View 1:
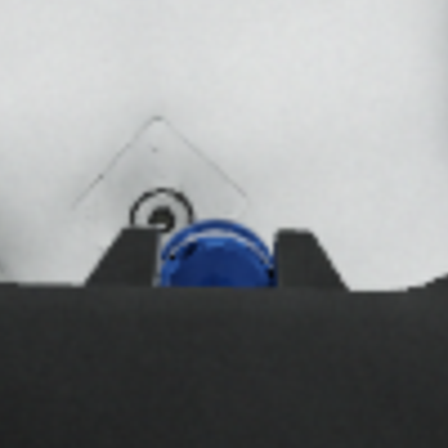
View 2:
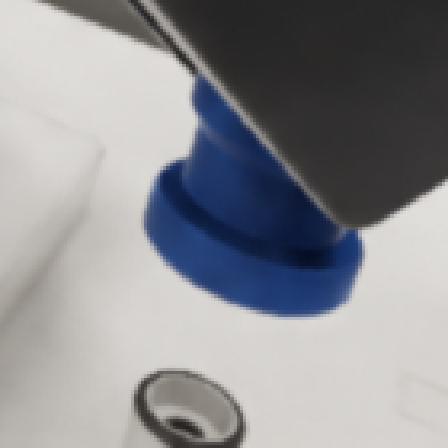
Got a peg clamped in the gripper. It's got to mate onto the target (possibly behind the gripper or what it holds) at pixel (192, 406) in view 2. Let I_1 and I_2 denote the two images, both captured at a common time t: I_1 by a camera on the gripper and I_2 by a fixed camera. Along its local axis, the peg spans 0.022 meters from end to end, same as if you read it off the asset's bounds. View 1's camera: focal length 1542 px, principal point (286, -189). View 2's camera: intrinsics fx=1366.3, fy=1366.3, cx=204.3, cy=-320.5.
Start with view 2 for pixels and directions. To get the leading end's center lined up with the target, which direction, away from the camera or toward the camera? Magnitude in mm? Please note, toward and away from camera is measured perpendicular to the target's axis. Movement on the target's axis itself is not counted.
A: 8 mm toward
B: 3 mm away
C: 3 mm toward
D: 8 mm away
D
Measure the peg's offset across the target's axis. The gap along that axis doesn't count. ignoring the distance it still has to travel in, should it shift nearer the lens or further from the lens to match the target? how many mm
further from the lens, 8 mm
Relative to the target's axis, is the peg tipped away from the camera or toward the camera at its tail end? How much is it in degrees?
3.3° away
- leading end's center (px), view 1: (215, 281)
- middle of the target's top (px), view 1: (162, 222)
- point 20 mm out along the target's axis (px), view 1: (165, 244)
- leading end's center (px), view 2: (245, 255)
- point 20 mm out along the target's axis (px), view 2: (277, 154)
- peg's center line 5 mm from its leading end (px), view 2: (268, 184)
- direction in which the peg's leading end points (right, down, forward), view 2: [-0.30, 0.95, 0.06]
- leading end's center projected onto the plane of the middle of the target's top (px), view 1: (209, 260)
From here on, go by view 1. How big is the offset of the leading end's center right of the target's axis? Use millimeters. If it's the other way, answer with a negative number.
6
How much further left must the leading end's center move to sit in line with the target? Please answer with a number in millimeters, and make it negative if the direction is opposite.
6
